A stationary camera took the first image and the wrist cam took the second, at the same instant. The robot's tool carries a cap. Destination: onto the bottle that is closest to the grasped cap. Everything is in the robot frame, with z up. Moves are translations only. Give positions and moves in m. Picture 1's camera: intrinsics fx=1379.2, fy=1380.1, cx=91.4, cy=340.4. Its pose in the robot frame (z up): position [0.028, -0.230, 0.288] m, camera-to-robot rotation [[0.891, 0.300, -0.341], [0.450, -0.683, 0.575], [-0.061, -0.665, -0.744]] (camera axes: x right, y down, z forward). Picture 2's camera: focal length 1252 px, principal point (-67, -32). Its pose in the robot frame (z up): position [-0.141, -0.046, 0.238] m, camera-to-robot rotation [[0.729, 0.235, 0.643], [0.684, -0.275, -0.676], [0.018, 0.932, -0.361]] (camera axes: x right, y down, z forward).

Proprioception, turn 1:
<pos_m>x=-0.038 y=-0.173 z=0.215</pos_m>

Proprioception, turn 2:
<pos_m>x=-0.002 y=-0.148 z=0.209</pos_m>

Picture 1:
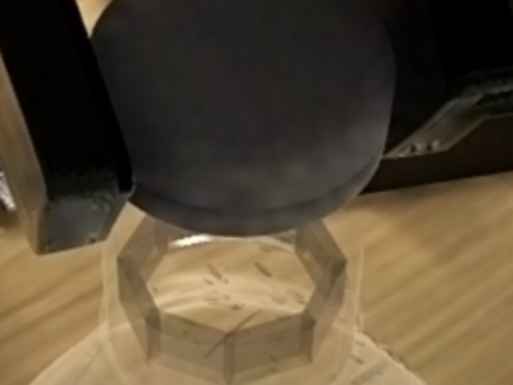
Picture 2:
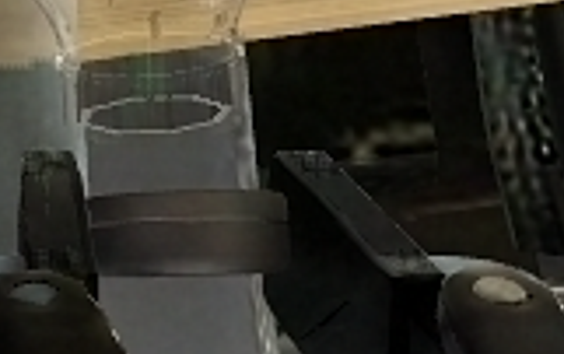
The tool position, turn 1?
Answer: x=-0.038 y=-0.173 z=0.215
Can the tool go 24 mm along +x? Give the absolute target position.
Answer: x=0.022 y=-0.148 z=0.209
